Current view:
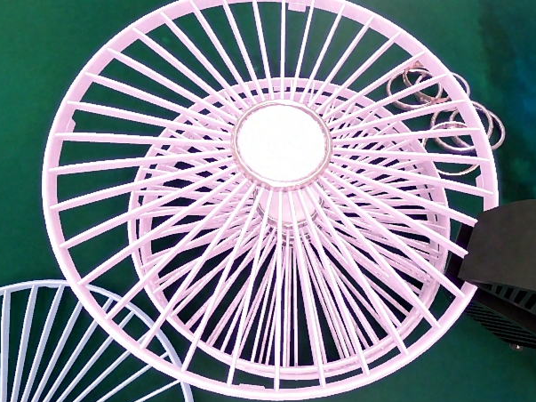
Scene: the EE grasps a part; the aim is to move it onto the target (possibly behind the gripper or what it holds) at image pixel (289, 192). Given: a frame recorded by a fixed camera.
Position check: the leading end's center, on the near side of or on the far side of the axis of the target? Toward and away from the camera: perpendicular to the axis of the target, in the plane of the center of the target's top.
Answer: near side
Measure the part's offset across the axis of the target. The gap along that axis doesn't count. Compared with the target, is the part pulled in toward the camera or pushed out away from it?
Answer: Pulled in
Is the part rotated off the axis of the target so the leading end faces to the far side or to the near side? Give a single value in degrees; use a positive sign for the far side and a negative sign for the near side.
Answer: +3
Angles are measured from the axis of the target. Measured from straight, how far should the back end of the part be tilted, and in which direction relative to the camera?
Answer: 3°, away from the camera
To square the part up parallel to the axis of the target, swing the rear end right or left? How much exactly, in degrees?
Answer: left, 4 degrees
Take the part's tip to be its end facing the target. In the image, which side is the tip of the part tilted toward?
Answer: Left
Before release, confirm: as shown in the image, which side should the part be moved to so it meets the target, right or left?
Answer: Right
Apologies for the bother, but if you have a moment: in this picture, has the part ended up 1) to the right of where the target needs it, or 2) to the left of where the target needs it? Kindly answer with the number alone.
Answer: 2
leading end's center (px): [278, 159]
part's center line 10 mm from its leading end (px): [281, 144]
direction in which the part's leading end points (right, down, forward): [-0.08, 0.33, 0.94]
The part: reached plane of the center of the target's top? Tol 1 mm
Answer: no
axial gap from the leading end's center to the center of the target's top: 33.2 mm
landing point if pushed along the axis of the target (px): [277, 201]
